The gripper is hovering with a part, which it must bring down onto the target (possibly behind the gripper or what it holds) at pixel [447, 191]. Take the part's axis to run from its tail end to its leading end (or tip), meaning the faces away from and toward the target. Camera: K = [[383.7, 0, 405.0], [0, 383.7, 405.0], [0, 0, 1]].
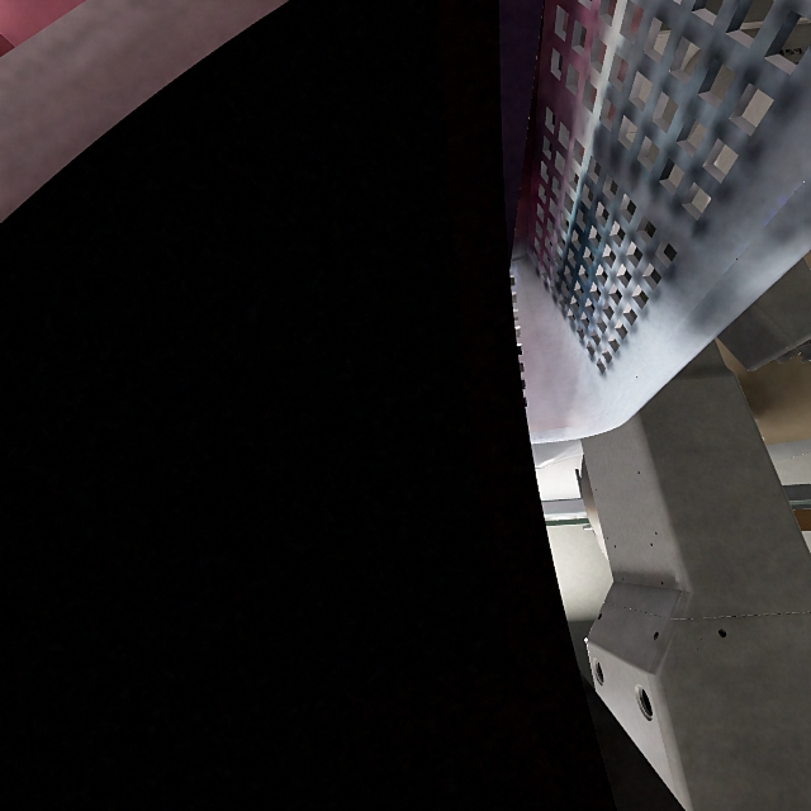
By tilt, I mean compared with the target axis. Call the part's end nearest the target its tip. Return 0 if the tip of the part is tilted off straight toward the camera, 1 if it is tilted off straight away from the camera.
1
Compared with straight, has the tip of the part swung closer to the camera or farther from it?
farther
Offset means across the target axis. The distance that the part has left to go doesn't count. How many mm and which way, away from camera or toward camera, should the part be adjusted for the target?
19.5 mm toward the camera.
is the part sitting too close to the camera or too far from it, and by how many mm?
too far from the camera, 19.5 mm
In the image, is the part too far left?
Yes
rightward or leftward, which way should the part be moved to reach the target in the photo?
rightward
